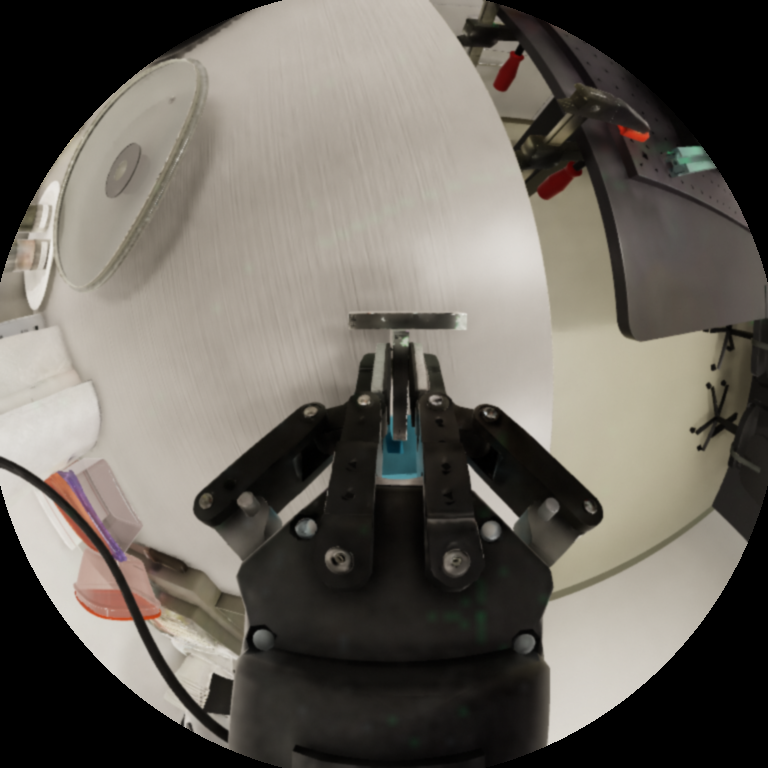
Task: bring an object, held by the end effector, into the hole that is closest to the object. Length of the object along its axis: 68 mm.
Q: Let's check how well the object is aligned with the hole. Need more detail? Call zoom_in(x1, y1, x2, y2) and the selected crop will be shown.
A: zoom_in(280, 320, 450, 490)
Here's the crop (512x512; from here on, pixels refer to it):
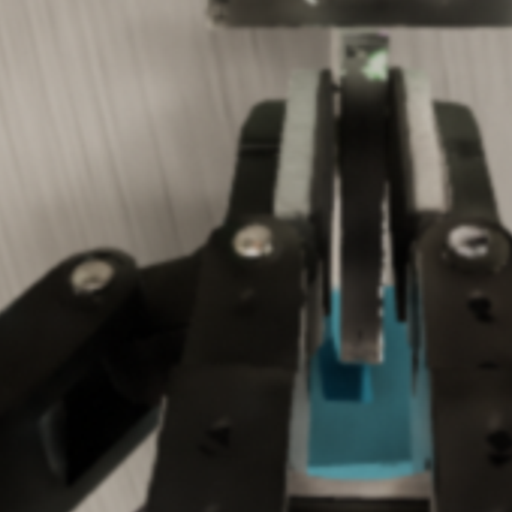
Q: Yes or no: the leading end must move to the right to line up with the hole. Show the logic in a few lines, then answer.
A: Leading end at (356, 347), hole at (343, 369)
Gap along the axis ≈ 7.5 mm
Pushed straight in, it lands at (355, 370)
Its miss has a component of 12.0 px to the right
Scale that way ≈ 5.19 px/mm
Offset = 12.0 / 5.19 = 2.3 mm
So: No
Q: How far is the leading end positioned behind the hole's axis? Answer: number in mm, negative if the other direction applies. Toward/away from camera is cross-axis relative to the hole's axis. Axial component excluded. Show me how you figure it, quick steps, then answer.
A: Leading end at (356, 347), hole at (343, 369)
Gap along the axis ≈ 7.5 mm
Pushed straight in, it lands at (355, 370)
Its miss has a component of 0.9 px toward the viewer
Scale that way ≈ 4.17 px/mm
Offset = 0.9 / 4.17 = 0.2 mm
So: -0.2
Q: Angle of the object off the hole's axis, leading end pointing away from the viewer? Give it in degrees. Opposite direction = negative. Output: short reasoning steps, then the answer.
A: If it were straight, the object would be seen about 38° from end-on
It's seen about 61° from end-on
Its rear end leans 61 - 38 = 23° away from the viewer, so its leading end points toward the viewer
So: -23
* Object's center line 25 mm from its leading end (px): (357, 220)
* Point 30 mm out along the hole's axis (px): (344, 263)
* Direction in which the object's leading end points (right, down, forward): [0.01, 0.95, 0.31]
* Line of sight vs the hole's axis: 36 deg
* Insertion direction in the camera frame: [0.02, 0.75, 0.66]
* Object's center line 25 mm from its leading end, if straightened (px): (359, 253)
